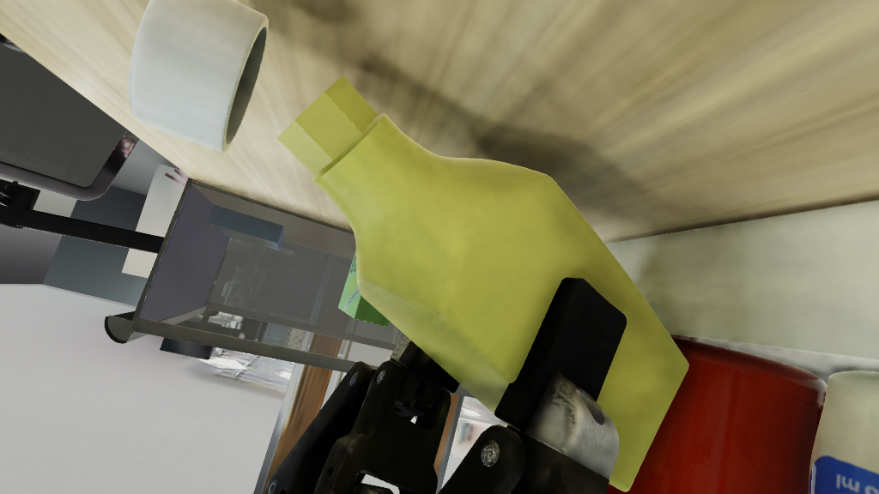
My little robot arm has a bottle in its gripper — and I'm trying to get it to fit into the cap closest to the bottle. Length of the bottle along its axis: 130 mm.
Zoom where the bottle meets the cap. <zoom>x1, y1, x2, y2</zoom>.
<zoom>80, 0, 550, 470</zoom>
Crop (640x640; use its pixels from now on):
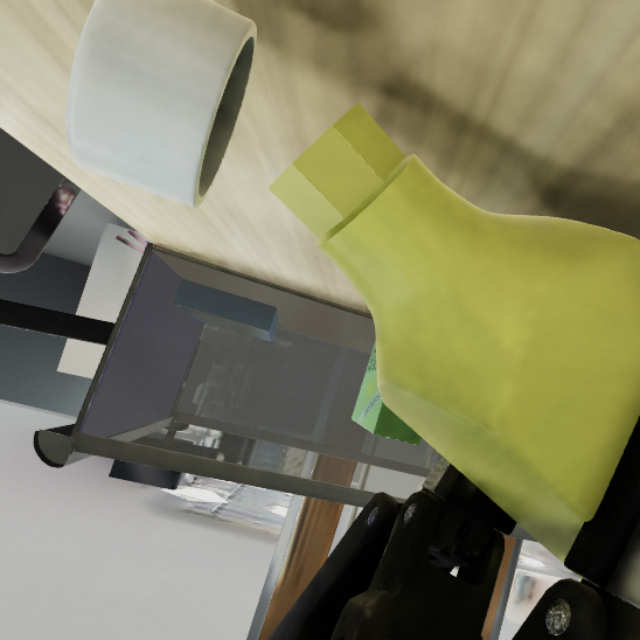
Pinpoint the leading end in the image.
(312, 144)
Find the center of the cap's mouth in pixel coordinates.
(226, 118)
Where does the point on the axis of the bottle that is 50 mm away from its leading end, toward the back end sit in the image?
(500, 341)
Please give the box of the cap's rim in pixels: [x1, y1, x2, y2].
[197, 35, 252, 196]
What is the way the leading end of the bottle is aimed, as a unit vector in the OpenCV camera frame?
[-0.64, -0.67, -0.38]
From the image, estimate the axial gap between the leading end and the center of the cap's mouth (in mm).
11.9 mm
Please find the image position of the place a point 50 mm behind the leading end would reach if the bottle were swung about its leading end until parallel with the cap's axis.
(559, 250)
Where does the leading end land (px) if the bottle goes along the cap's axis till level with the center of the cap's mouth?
(239, 113)
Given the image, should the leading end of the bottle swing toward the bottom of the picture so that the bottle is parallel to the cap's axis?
yes
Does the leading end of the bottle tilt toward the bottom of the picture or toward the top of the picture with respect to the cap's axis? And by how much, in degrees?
up, 25°
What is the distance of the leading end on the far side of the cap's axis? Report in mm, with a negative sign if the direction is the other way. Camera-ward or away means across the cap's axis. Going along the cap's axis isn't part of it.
13.1
